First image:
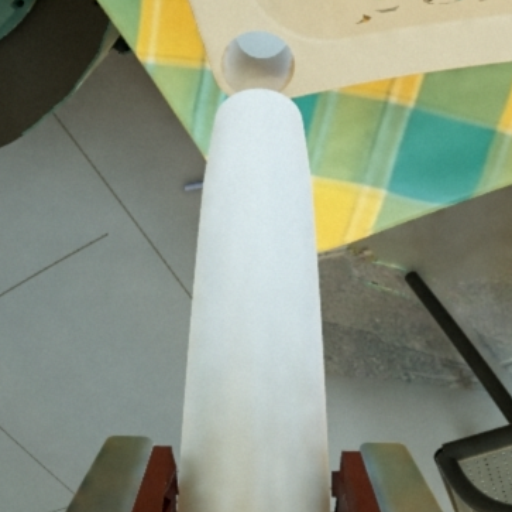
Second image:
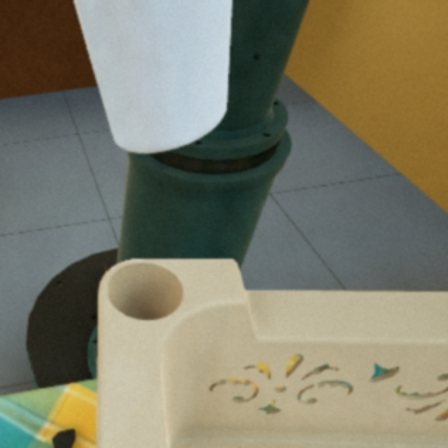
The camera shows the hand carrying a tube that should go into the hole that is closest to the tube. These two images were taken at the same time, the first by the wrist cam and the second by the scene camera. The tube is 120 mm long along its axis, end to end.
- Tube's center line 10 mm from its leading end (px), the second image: (157, 37)
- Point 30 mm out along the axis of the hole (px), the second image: (166, 156)
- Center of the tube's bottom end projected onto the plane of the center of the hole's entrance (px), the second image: (141, 295)
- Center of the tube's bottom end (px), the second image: (167, 122)
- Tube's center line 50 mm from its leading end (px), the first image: (255, 360)
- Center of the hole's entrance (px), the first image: (257, 65)
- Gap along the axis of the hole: 36 mm
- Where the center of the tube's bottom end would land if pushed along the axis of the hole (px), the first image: (265, 66)
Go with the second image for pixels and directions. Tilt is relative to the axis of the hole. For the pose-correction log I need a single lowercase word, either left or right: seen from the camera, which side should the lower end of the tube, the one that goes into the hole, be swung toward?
left
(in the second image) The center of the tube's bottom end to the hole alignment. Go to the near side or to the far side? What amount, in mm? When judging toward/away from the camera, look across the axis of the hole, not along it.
Far side, 2 mm
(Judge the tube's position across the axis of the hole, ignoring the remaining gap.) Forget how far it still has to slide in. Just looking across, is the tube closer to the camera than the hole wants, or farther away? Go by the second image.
closer
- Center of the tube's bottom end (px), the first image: (258, 122)
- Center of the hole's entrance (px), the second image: (144, 290)
